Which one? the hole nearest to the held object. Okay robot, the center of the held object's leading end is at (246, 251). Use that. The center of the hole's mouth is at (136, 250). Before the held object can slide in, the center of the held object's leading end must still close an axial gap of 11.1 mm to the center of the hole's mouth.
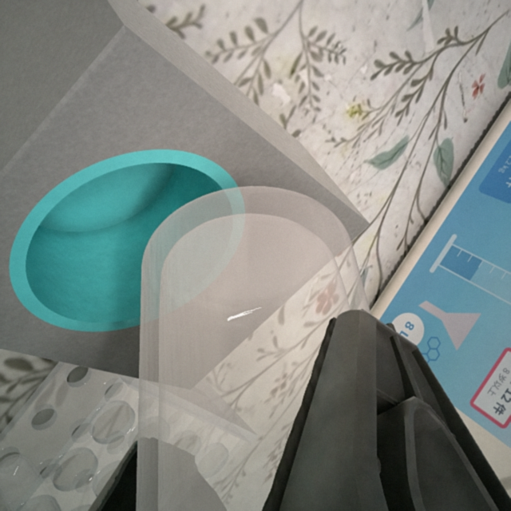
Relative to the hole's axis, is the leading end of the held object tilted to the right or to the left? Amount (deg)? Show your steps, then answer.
Leading end at (246, 251)
30 mm back along its center line: (262, 379)
If it were straight, that would be at (318, 363)
The difference has a component of 57.0 px to the left
At about 5.61 px/mm, that's 57.0 / 5.61 = 10.2 mm
Its tail end leans asin(10.2 / 30) = 20° that way, so its leading end points to the right
Answer: 20° right
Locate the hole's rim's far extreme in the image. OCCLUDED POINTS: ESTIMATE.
(172, 303)
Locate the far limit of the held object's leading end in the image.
(268, 304)
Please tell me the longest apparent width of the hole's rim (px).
217
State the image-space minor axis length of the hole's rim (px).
146
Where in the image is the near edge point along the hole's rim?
(88, 181)
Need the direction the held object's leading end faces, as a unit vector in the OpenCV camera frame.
[-0.10, -0.76, 0.64]
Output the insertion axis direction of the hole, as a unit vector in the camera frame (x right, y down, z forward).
[-0.44, -0.67, 0.60]
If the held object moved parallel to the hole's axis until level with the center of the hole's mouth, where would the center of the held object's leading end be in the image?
(224, 217)
